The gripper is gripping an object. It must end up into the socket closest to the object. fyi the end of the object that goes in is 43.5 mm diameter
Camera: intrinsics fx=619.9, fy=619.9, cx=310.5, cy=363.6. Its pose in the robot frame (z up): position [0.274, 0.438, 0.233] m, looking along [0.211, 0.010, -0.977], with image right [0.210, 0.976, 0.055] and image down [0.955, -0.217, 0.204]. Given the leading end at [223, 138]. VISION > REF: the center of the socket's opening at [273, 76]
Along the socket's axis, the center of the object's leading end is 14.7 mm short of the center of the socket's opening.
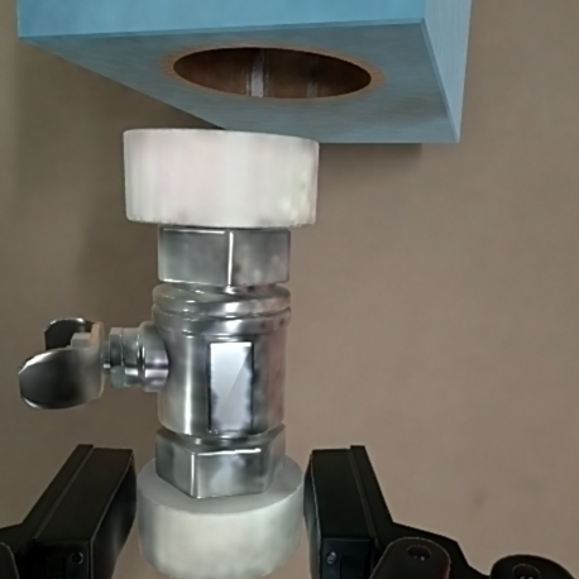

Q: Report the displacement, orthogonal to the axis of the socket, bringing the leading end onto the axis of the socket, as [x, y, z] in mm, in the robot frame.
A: [2.7, 10.5, -4.3]
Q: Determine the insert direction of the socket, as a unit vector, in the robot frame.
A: [-0.97, 0.25, 0.00]
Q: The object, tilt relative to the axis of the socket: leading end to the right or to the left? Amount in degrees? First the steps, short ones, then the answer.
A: Leading end at [223, 138]
50 mm back along its center line: [222, 351]
If it were straight, that would be at [220, 354]
The difference has a component of 1.6 px to the right
At about 4.1 px/mm, that's 1.6 / 4.1 = 0.4 mm
Its tail end leans asin(0.4 / 50) = 0° that way
Answer: 0 degrees
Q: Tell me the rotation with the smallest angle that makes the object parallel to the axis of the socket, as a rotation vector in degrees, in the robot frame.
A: [-1, -4, 0]
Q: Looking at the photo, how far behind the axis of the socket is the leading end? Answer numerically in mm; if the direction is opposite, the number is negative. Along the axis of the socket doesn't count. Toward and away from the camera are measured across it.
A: -3.8
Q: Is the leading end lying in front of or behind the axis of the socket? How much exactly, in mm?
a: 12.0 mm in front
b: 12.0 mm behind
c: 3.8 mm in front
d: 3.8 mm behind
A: c
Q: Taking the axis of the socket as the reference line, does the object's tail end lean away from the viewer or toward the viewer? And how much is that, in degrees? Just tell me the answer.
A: 4 degrees away
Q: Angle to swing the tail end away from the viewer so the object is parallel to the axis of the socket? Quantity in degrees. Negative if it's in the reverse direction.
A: -4
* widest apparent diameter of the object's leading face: 196 px
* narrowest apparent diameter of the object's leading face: 14 px
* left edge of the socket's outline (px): [173, 69]
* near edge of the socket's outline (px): [278, 48]
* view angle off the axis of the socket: 77 degrees
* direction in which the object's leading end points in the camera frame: [0.04, -0.96, -0.27]
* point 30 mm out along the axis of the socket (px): [269, 210]
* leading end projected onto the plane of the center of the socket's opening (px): [224, 69]
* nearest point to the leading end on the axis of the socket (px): [271, 143]
